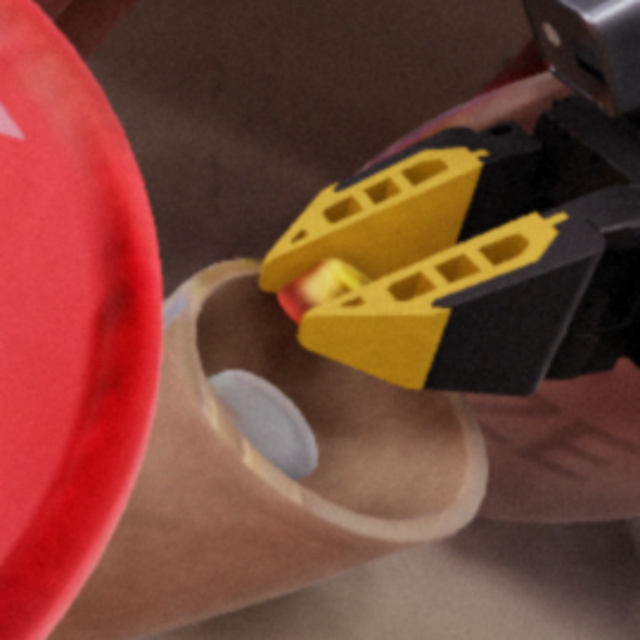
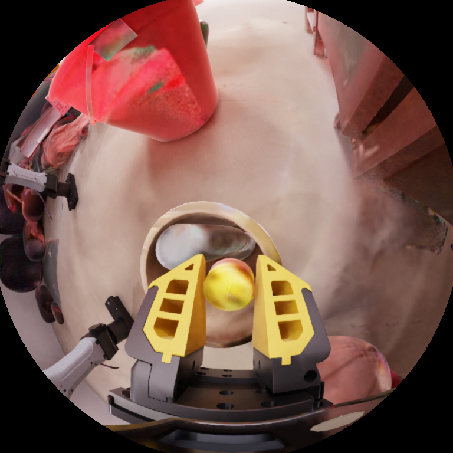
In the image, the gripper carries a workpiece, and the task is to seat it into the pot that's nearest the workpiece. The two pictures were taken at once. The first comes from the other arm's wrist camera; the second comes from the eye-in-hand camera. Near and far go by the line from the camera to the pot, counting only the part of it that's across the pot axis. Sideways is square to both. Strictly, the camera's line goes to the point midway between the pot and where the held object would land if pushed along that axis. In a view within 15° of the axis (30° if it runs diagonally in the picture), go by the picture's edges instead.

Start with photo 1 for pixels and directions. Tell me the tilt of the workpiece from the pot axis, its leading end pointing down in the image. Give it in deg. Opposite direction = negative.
2

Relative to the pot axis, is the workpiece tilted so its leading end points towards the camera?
Yes
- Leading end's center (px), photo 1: (310,317)
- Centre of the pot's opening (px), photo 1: (332,389)
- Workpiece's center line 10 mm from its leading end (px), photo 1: (338,298)
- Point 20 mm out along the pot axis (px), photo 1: (389,357)
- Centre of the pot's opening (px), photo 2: (198,285)
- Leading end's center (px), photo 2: (230,279)
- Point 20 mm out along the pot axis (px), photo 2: (185,295)
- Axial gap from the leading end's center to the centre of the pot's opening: 6.0 mm
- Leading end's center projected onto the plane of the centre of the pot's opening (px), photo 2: (232,276)
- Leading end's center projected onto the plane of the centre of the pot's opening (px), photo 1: (295,326)

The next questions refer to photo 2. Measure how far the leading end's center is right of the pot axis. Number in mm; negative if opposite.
27.2

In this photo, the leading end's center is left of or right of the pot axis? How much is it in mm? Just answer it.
27.2 mm right
